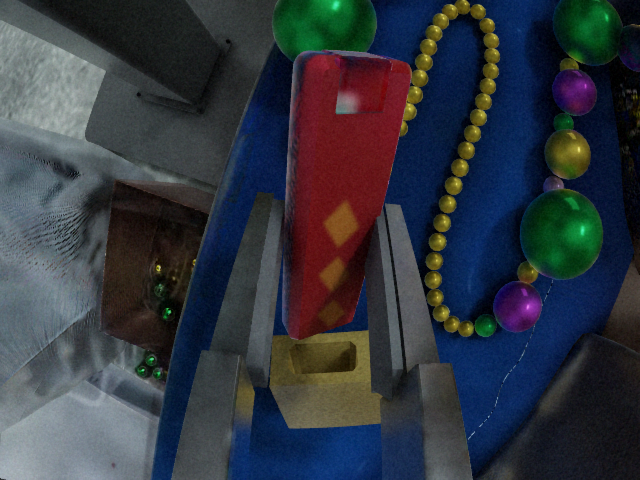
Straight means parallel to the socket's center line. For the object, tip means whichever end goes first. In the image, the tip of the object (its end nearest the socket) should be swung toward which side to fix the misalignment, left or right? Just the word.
right
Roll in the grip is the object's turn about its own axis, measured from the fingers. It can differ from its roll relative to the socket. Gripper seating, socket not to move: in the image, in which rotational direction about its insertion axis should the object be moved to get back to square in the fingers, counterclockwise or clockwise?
Clockwise
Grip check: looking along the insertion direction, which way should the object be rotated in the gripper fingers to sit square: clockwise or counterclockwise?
Clockwise
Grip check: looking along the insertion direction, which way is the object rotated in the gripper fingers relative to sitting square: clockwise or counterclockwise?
Counterclockwise
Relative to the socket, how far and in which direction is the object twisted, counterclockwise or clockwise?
It's twisted 25° counterclockwise.
